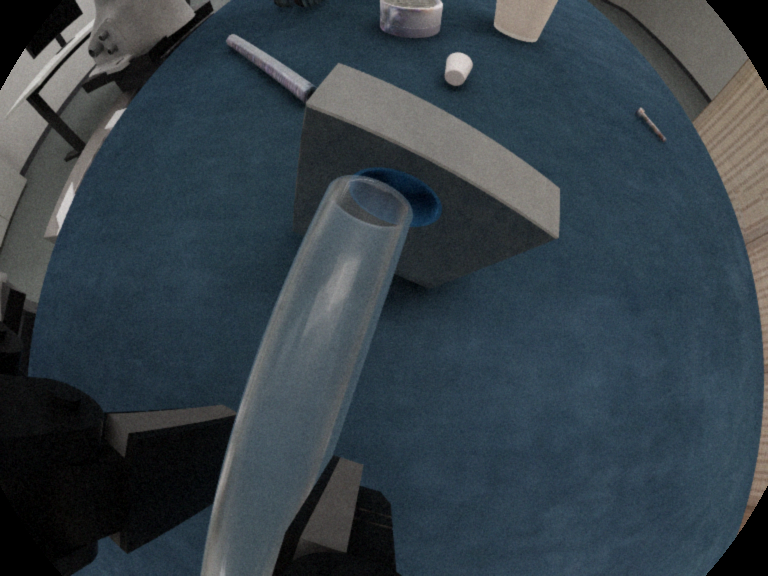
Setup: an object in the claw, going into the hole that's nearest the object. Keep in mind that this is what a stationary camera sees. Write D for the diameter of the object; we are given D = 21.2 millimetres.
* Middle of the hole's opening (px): x=394, y=200
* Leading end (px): x=370, y=203
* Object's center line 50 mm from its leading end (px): x=290, y=416
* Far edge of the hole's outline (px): x=385, y=219
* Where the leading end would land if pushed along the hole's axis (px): x=381, y=175
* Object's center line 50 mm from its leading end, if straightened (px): x=291, y=416

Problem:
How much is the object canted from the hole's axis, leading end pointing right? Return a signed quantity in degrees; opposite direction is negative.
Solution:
0

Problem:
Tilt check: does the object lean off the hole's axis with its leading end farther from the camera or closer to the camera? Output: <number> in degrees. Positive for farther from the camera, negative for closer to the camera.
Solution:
0

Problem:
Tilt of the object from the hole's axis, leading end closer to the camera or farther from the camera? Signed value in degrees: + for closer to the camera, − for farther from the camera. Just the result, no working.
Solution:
0

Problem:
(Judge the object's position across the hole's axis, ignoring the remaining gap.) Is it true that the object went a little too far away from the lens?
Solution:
No

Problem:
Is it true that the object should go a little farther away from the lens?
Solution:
Yes
